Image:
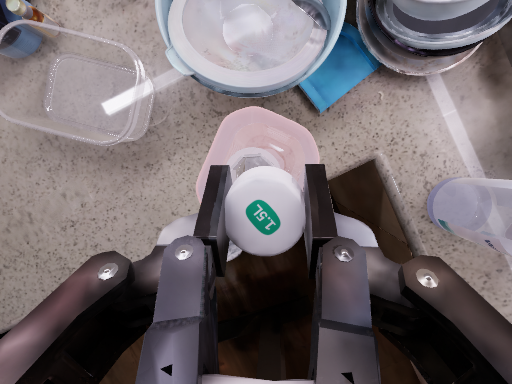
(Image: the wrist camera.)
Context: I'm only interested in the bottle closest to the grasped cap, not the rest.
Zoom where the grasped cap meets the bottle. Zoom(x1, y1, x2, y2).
zoom(190, 120, 330, 260)
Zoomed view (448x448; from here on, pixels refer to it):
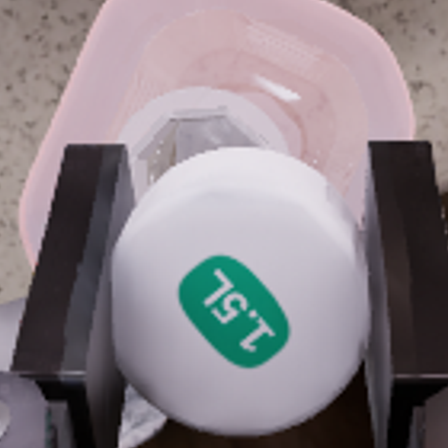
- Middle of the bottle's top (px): [201, 183]
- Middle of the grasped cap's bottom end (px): [243, 266]
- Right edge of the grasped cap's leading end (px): [366, 267]
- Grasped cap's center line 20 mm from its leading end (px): [236, 311]
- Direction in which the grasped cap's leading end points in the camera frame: [0.07, -0.21, 0.97]
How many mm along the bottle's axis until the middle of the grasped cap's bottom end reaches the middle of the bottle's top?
Hard to tell from nearly end-on: roughly 26 to 43 mm. A look from the side would settle it.
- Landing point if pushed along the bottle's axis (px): [246, 242]
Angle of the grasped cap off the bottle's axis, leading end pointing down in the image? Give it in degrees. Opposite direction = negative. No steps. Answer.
-7
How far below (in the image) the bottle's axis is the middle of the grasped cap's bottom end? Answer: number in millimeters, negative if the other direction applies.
9.4
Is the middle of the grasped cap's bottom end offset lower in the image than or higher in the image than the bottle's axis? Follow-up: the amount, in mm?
Lower, 9.4 mm
